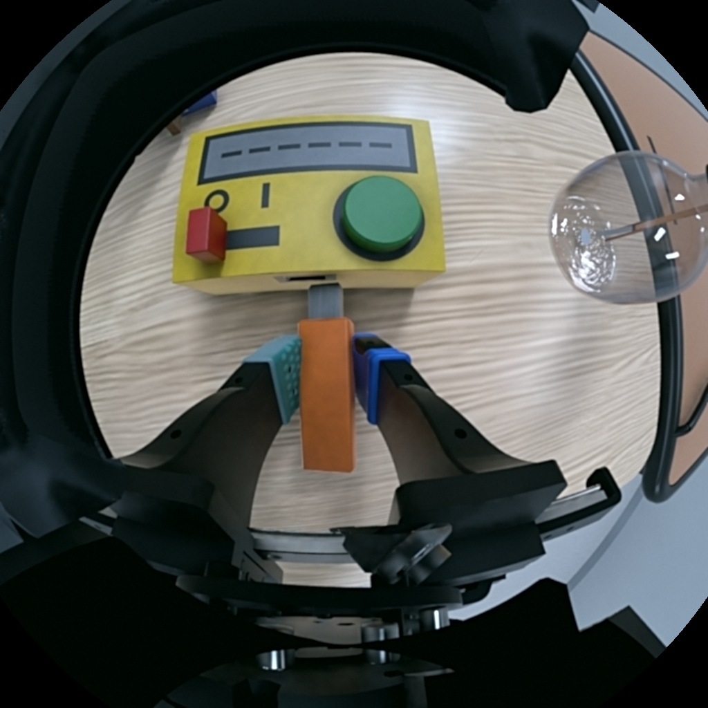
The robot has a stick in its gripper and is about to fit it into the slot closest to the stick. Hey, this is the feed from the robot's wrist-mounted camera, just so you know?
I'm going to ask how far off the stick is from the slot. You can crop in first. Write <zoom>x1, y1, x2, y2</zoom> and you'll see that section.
<zoom>240, 250, 390, 400</zoom>
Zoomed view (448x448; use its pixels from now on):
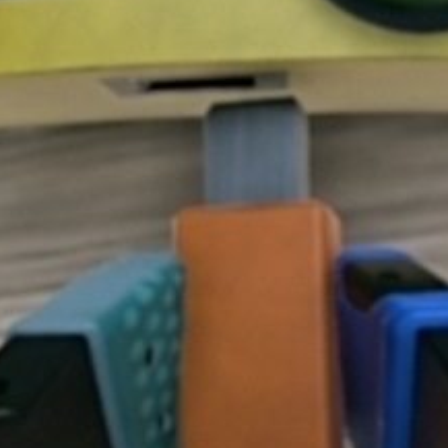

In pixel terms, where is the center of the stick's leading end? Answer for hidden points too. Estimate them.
[256, 102]

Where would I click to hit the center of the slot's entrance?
[197, 84]

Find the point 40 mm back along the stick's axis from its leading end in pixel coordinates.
[260, 412]

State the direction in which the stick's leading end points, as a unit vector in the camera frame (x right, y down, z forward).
[-0.02, -1.00, 0.04]

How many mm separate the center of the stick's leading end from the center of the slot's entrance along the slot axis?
3 mm

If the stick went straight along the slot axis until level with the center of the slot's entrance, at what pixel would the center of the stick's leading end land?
[255, 80]

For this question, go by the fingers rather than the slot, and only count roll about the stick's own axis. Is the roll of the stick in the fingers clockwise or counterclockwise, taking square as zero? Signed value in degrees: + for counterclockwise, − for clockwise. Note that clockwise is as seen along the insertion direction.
+12

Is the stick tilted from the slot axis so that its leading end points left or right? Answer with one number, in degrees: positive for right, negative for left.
+1

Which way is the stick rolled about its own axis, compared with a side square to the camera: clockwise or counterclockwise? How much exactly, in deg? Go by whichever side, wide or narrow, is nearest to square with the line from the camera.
counterclockwise, 16°

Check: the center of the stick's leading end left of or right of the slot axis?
right

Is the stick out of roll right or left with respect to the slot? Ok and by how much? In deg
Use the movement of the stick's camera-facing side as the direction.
left, 14°

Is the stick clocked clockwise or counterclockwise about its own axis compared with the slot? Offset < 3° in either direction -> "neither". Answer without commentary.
counterclockwise

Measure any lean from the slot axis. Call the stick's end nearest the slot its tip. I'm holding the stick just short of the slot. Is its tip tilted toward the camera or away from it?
Away from the camera.

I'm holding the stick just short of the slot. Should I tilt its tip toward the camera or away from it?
Toward the camera.
